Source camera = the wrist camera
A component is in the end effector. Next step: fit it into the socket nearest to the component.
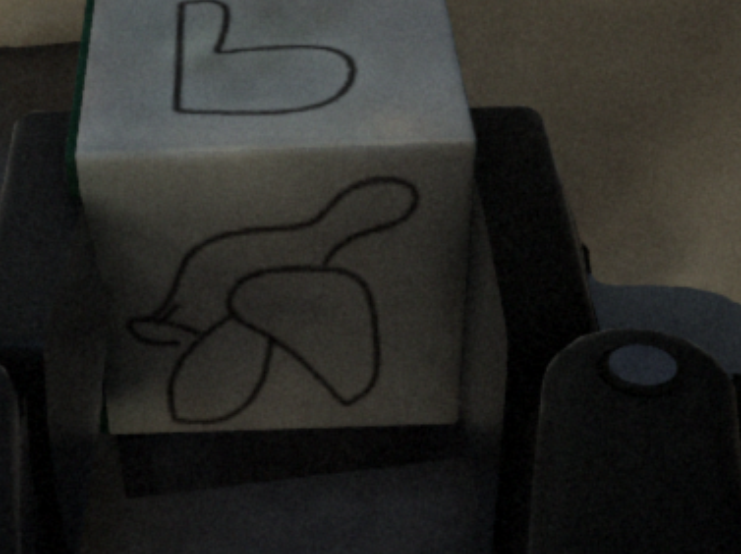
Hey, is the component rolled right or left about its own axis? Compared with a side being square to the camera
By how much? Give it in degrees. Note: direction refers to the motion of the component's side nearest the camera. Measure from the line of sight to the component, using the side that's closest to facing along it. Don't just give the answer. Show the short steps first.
Across its leading end, its midline runs from (107, 331) to (444, 320)
Square to the camera, that would run from (107, 333) to (444, 318)
So it's rolled about 1° left
Answer: left, 1 deg

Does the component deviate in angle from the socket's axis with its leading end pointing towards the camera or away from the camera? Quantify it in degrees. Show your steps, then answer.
Leading end at (275, 326)
20 mm back along its center line: (268, 147)
If it were straight, that would be at (270, 138)
The difference has a component of 8.5 px towards the camera
At about 5.61 px/mm, that's 8.5 / 5.61 = 1.5 mm
Its rear end leans asin(1.5 / 20) = 4° that way, so its leading end points away from the camera
Answer: away, 4 deg

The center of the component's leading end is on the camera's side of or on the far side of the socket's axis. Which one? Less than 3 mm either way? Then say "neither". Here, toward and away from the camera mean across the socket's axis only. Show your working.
Leading end at (275, 326), socket at (278, 376)
Gap along the axis ≈ 6.2 mm
Pushed straight in, it lands at (277, 378)
Its miss has a component of 2.2 px towards the camera
Scale that way ≈ 6.28 px/mm
Offset = 2.2 / 6.28 = 0.4 mm
Answer: neither

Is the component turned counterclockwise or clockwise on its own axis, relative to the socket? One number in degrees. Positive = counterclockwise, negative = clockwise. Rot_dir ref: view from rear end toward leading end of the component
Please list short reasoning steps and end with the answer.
Across its leading end, its midline runs from (107, 331) to (444, 320)
Matched to the socket, that would run from (107, 348) to (440, 304)
So it's rolled about 9° clockwise
Answer: -9

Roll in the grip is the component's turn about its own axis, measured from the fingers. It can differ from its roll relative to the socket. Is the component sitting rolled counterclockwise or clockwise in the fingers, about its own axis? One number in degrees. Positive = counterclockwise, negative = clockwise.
1

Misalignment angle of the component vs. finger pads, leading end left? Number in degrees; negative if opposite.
-1

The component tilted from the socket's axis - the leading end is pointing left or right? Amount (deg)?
right, 1 deg

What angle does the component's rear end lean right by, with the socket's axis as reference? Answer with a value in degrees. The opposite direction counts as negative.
-1
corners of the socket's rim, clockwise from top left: (96, 307), (408, 273), (485, 455), (121, 499)
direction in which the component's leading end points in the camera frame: [0.04, 0.77, 0.63]
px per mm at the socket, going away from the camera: 6.3
